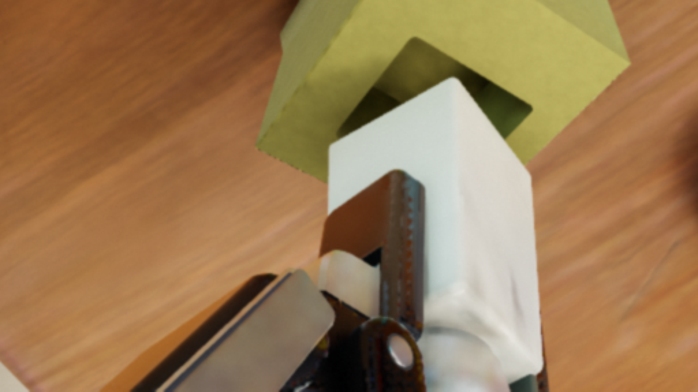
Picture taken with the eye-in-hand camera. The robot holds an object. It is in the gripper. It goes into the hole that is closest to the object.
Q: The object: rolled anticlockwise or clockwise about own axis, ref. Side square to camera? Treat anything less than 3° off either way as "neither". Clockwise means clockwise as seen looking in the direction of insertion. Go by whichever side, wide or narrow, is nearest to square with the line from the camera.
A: Anticlockwise
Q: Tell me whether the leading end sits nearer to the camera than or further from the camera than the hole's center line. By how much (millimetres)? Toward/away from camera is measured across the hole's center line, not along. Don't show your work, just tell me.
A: Further, 1.6 mm
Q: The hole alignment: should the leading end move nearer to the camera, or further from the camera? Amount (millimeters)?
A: Nearer, 1.6 mm
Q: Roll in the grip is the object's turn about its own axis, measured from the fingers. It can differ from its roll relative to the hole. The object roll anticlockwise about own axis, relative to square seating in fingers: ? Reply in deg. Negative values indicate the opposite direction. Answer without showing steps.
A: -8.9
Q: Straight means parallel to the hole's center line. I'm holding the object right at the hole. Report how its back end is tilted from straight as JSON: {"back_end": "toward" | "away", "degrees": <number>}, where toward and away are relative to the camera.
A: {"back_end": "toward", "degrees": 1.6}
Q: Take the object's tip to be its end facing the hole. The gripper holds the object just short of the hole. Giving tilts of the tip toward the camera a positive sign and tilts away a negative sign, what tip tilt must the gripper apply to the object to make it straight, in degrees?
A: +1.6°
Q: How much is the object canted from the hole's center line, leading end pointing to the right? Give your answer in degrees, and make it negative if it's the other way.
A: -1.3
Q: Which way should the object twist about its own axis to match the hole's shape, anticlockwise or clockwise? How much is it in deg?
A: Anticlockwise, 21.7°
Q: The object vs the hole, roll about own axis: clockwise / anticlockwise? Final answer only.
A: Clockwise
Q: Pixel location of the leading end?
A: (431, 160)
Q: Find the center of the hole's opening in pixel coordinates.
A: (432, 122)
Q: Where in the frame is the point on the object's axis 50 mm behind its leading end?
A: (435, 330)
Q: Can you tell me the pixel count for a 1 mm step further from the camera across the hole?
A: 3.2
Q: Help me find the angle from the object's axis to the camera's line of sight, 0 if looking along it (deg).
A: 38.8°
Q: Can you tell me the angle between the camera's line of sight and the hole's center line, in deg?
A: 37.4°
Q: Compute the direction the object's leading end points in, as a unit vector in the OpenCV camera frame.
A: [0.01, -0.61, 0.79]
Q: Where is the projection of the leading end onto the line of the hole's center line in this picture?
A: (432, 155)
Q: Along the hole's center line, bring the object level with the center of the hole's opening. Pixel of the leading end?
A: (431, 127)
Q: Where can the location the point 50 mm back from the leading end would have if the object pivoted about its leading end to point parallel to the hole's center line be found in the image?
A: (429, 335)
